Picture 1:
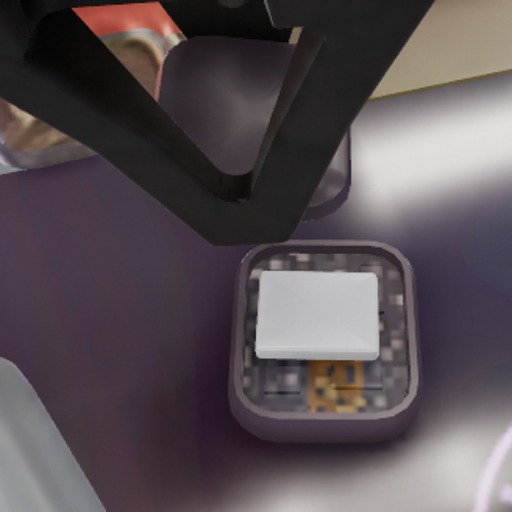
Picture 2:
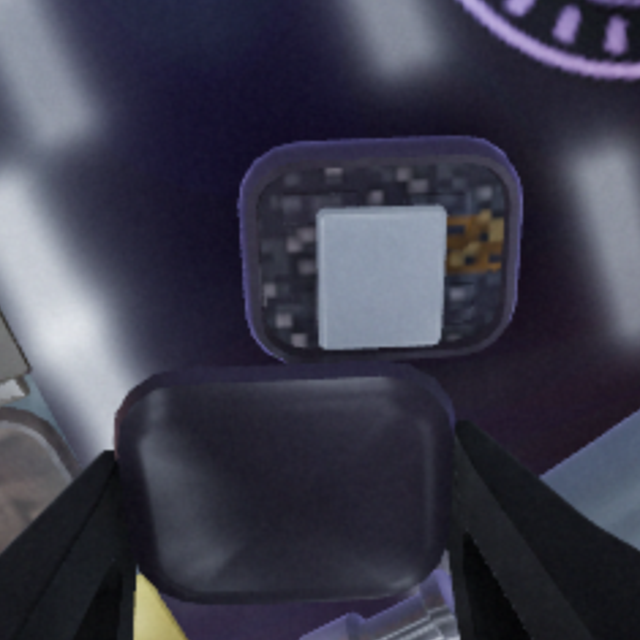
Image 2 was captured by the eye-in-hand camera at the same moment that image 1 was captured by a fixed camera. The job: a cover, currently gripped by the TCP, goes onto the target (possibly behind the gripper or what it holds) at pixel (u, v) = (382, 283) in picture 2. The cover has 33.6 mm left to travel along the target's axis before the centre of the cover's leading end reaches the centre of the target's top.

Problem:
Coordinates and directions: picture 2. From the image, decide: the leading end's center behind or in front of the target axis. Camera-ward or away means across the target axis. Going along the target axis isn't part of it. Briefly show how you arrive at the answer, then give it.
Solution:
Picture 2: leading end at x=286, y=487, target at x=382, y=283
Picture 1: leading end at x=251, y=129, target at x=318, y=309
Let g be the gap along the axis, d the offset away from picture 2's camera, and s the offset to the right in picture 2
s ≈ -17.1 mm
In picture 2 it looks 22.4 mm out along the axis: 0.44 g + 0.89 d + 0.13 s = 22.4
In picture 1 it looks 32.2 mm out along the axis: 0.58 g - 0.09 d - 0.81 s = 32.2
Solving: g = 33.4 mm, d = 11.2 mm
Answer: Behind
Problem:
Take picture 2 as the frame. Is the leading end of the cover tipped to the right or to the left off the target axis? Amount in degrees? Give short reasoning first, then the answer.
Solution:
Leading end at x=286, y=487
10 mm back along its center line: x=288, y=532
If it were straight, that would be at x=288, y=539
The difference has a component of 1.2 px to the right
At about 8.44 px/mm, that's 1.2 / 8.44 = 0.1 mm
Its rear end leans asin(0.1 / 10) = 1° that way, so its leading end points to the left
Answer: Left, 1 deg
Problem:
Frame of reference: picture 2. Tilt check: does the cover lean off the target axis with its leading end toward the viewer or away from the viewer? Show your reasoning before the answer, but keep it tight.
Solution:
Leading end at x=286, y=487
10 mm back along its center line: x=288, y=532
If it were straight, that would be at x=288, y=539
The difference has a component of 6.7 px toward the viewer
At about 6.14 px/mm, that's 6.7 / 6.14 = 1.1 mm
Its rear end leans asin(1.1 / 10) = 6° that way, so its leading end points away from the viewer
Answer: Away
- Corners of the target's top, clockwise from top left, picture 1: x=259, y=267, x=378, y=270, x=380, y=353, x=254, y=351
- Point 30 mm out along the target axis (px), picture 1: x=320, y=210
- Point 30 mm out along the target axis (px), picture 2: x=409, y=385
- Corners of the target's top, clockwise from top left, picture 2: x=316, y=213, x=449, y=209, x=442, y=348, x=318, y=353
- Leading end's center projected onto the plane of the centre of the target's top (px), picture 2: x=283, y=357
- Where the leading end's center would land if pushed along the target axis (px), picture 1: x=258, y=245
